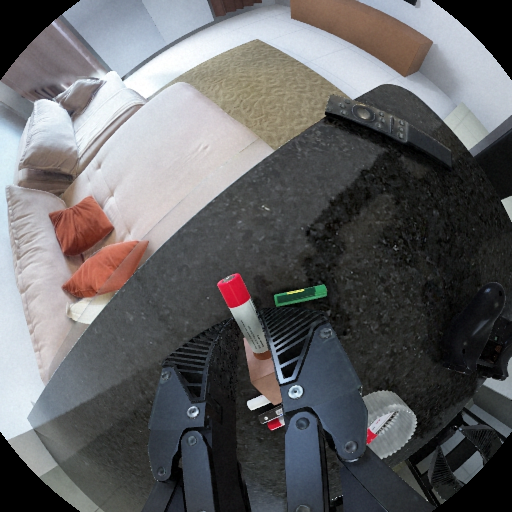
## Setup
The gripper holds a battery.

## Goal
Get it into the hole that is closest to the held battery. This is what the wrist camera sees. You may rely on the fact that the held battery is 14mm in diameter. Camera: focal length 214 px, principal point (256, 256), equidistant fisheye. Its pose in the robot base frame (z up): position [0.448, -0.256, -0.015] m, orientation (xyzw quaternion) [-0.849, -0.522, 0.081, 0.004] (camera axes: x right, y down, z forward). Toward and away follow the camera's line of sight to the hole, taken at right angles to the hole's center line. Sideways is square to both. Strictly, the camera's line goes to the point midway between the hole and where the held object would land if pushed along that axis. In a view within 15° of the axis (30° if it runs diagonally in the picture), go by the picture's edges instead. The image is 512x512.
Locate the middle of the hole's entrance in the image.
(267, 347)

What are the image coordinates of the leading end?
(262, 346)

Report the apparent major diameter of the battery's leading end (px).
22 px

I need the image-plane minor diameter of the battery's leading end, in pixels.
12 px

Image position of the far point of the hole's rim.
(261, 339)

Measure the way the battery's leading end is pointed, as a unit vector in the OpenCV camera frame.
[0.40, 0.90, 0.18]

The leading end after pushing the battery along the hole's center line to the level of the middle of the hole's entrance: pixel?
(263, 347)

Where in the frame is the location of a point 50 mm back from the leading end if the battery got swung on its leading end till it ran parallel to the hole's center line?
(220, 286)

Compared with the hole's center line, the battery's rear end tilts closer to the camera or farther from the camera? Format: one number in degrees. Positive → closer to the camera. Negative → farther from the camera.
-8

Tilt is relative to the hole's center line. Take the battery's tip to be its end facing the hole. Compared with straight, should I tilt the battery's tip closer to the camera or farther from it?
Farther from the camera.

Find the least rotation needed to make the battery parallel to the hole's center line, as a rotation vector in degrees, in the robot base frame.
[2, 10, 3]

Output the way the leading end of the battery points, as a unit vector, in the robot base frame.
[0.95, -0.07, -0.31]

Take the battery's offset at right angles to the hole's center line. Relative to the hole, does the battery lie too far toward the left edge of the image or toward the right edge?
It lies too far toward the left edge.

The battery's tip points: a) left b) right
a

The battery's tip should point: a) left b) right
b

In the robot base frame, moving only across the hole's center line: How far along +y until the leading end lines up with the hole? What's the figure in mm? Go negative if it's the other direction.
+2.1

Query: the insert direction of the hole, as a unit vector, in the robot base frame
[0.88, 0.00, -0.47]
